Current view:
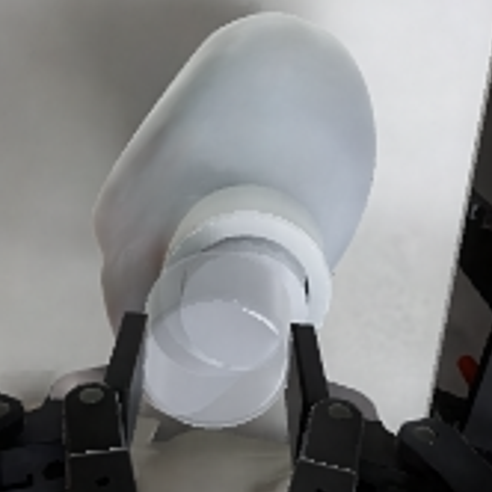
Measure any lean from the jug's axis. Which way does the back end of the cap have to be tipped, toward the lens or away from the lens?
Toward the lens
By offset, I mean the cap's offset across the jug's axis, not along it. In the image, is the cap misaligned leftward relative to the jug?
Yes
